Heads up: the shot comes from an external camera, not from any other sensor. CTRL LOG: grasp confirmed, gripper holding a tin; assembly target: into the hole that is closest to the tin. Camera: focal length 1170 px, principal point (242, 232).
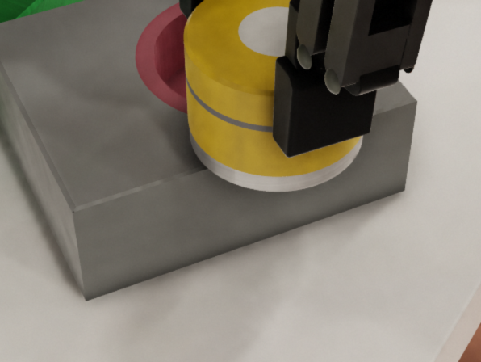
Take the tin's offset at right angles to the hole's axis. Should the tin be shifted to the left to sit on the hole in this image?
Yes

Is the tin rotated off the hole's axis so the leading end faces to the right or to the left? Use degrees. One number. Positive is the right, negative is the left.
0

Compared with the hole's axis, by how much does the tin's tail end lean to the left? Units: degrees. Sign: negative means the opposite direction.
0

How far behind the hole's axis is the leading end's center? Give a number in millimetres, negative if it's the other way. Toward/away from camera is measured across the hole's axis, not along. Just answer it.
-31.8

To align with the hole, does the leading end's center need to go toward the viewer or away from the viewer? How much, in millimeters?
Away, 31.8 mm

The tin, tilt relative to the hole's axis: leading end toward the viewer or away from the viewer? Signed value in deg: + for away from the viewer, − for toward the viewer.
0
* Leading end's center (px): (276, 130)
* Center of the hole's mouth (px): (241, 52)
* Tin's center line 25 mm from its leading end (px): (278, 38)
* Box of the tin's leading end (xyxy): [190, 75, 362, 192]
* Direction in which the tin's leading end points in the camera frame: [0.01, 0.68, 0.74]
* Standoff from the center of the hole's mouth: 3.7 mm
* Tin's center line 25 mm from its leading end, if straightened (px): (278, 38)
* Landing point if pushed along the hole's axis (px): (275, 143)
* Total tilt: 0 deg
